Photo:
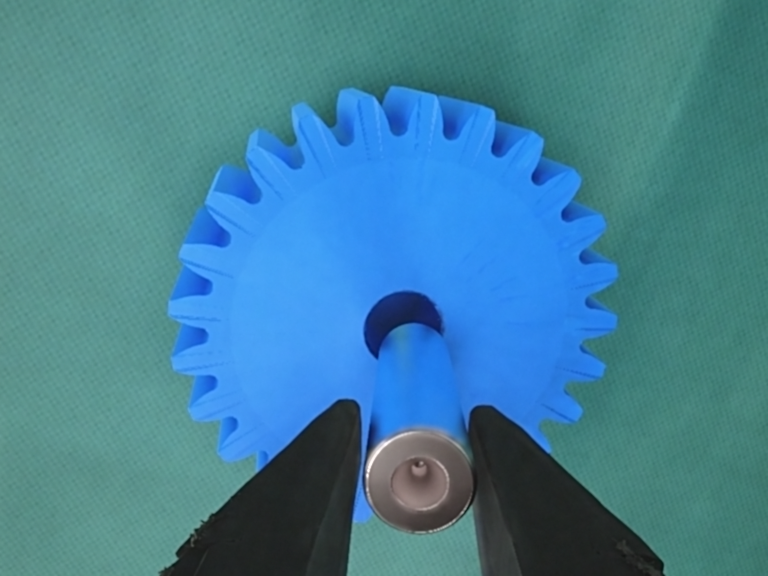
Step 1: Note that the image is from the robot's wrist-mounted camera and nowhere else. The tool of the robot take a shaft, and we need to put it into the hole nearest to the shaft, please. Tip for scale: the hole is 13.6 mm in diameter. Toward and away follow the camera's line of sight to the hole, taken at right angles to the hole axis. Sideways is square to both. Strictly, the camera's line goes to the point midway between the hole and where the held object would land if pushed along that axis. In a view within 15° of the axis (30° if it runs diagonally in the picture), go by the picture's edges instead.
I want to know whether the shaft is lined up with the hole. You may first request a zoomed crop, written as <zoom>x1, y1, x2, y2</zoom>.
<zoom>260, 250, 540, 530</zoom>
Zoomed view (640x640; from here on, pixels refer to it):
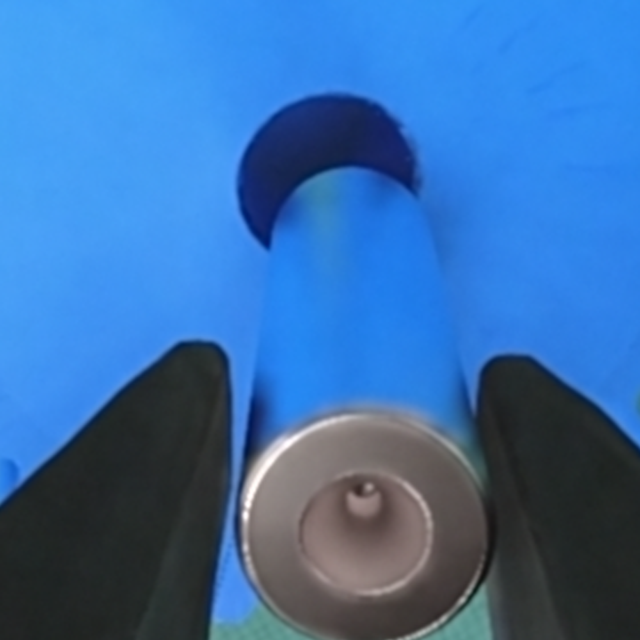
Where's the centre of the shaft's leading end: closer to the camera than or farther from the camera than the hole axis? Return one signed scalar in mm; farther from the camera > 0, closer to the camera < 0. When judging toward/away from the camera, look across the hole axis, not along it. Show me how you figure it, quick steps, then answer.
Leading end at (351, 243), hole at (330, 182)
Gap along the axis ≈ 4.9 mm
Pushed straight in, it lands at (339, 218)
Its miss has a component of 37.2 px farther from the camera
Scale that way ≈ 11.71 px/mm
Offset = 37.2 / 11.71 = 3.2 mm
Answer: 3.2
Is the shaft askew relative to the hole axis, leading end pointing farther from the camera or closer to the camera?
Farther
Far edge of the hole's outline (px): (365, 253)
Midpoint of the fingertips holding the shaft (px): (354, 388)
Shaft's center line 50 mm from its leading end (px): (365, 533)
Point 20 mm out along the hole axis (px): (385, 291)
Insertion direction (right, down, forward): [-0.16, -0.31, 0.94]
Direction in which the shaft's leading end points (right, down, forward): [0.03, -0.17, 0.99]
